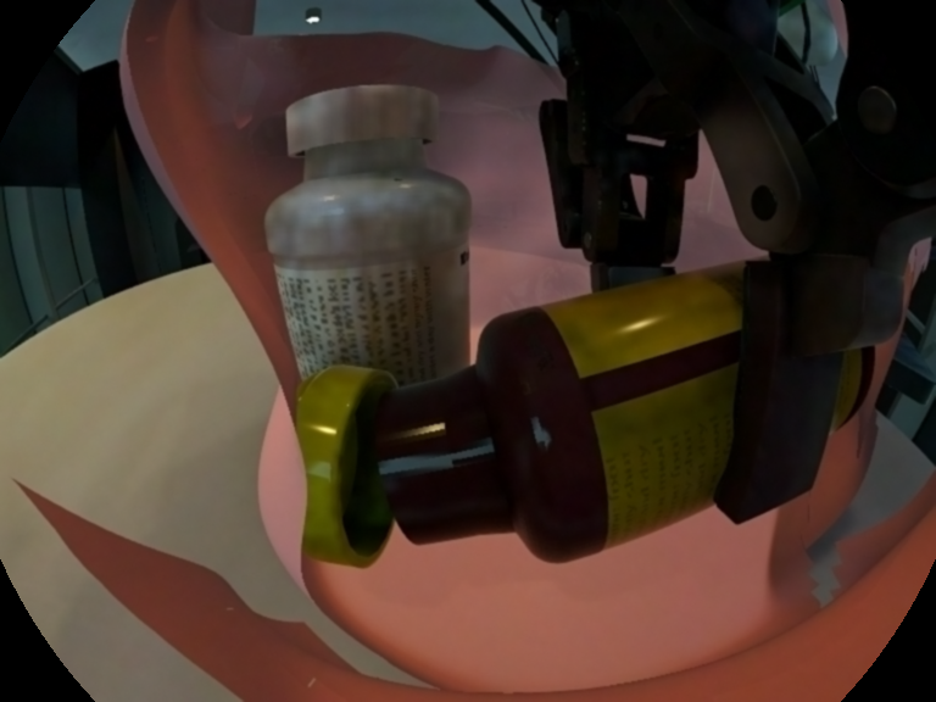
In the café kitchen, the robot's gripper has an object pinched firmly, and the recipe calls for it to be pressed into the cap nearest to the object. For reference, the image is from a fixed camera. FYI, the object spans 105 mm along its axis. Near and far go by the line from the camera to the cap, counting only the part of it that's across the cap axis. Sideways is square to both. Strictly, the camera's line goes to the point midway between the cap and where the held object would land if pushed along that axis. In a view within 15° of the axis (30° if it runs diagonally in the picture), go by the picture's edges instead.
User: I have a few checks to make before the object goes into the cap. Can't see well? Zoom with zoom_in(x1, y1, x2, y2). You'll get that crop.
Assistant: zoom_in(320, 160, 860, 700)
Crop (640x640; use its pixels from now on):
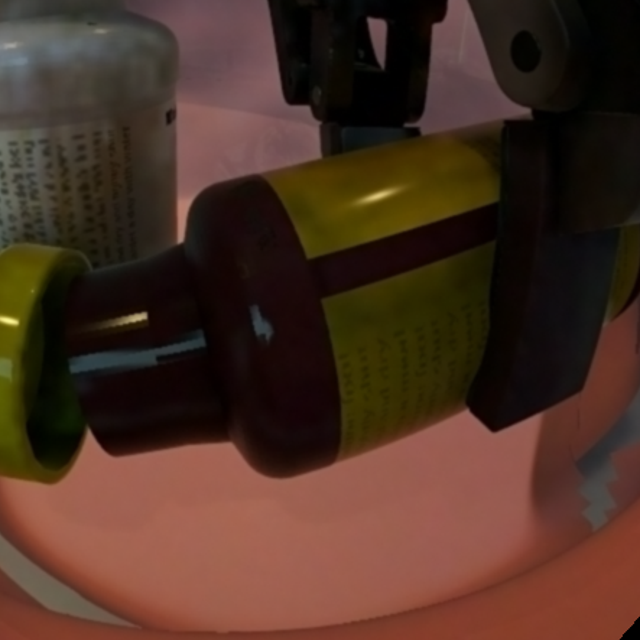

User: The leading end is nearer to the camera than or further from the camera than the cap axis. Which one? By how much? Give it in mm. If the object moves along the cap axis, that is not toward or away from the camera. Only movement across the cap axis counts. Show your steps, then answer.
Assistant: Leading end at (102, 364), cap at (69, 368)
Gap along the axis ≈ 5.3 mm
Pushed straight in, it lands at (72, 361)
Its miss has a component of 2.2 px further from the camera
Scale that way ≈ 1.89 px/mm
Offset = 2.2 / 1.89 = 1.2 mm
Answer: 1.2 mm further

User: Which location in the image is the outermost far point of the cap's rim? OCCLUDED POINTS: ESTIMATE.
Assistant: (96, 370)

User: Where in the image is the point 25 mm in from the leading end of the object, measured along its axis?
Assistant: (251, 331)

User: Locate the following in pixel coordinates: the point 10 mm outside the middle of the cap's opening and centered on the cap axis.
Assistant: (128, 375)

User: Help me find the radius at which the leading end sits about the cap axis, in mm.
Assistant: 1.7
